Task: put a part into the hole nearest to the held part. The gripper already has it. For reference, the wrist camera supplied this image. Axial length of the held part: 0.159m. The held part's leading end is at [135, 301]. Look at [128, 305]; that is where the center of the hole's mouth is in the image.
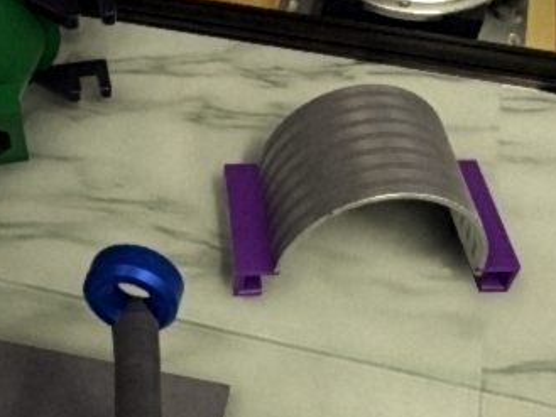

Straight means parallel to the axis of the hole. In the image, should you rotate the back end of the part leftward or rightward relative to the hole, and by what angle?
Leftward, 15°
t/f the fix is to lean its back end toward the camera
false
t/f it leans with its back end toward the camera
true
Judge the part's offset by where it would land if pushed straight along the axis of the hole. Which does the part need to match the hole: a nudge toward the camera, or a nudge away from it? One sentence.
It needs a nudge away from the camera.
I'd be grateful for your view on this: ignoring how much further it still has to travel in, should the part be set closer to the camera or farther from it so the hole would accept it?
farther
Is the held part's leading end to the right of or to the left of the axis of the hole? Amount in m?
0.002 m right
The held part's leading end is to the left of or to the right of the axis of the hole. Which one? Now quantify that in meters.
0.002 m right
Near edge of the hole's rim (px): [134, 287]
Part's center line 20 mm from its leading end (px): [137, 357]
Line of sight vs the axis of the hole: 50°
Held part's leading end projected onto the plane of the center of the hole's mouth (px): [137, 297]
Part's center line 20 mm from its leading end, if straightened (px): [116, 357]
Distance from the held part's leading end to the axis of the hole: 0.005 m
